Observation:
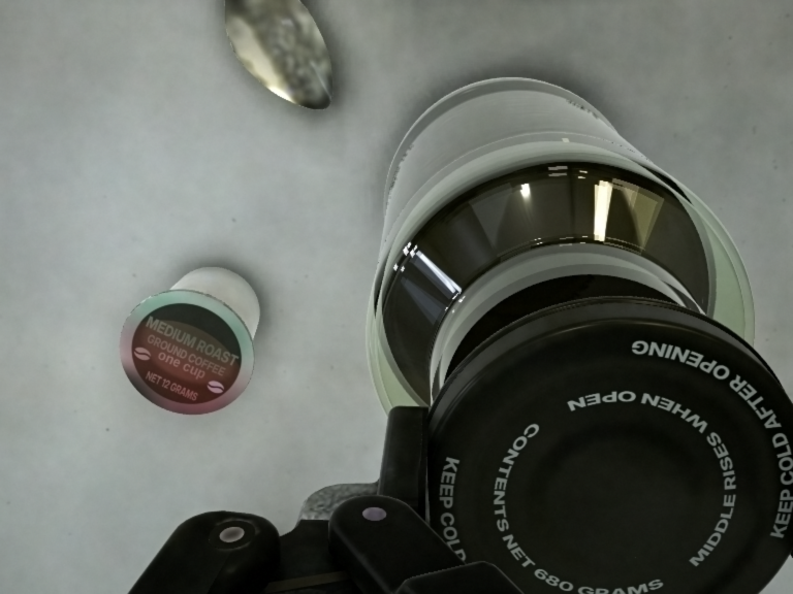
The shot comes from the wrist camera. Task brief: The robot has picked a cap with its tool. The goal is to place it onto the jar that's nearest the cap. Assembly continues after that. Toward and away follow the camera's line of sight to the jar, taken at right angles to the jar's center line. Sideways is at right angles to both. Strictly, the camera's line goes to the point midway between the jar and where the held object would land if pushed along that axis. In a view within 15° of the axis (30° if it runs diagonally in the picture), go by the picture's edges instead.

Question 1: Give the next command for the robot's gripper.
Move the cap 2.9 mm closer to the camera. Then push it straight on.
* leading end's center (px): (603, 470)
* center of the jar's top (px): (580, 406)
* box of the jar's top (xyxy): [429, 262, 733, 533]
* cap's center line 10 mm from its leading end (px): (614, 501)
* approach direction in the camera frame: [0.03, -0.35, 0.94]

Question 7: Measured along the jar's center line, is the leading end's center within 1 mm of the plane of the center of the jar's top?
no
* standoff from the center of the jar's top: 19.8 mm
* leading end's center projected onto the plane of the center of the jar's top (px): (584, 418)
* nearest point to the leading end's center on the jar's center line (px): (599, 457)
